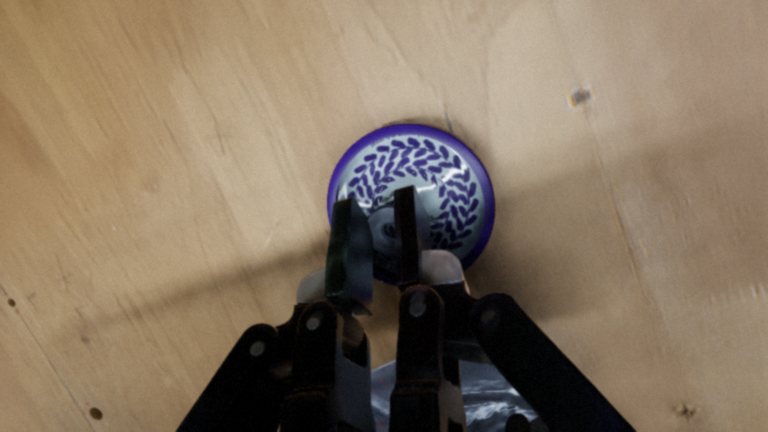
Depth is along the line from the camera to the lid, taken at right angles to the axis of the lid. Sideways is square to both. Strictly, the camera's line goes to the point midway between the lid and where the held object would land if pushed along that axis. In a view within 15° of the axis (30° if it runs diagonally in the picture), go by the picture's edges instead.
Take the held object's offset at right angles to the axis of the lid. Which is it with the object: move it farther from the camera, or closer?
Move it closer to the camera, 8.3 mm.

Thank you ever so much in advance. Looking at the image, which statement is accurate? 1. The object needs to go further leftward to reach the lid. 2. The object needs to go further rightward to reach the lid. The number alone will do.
2

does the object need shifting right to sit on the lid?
yes
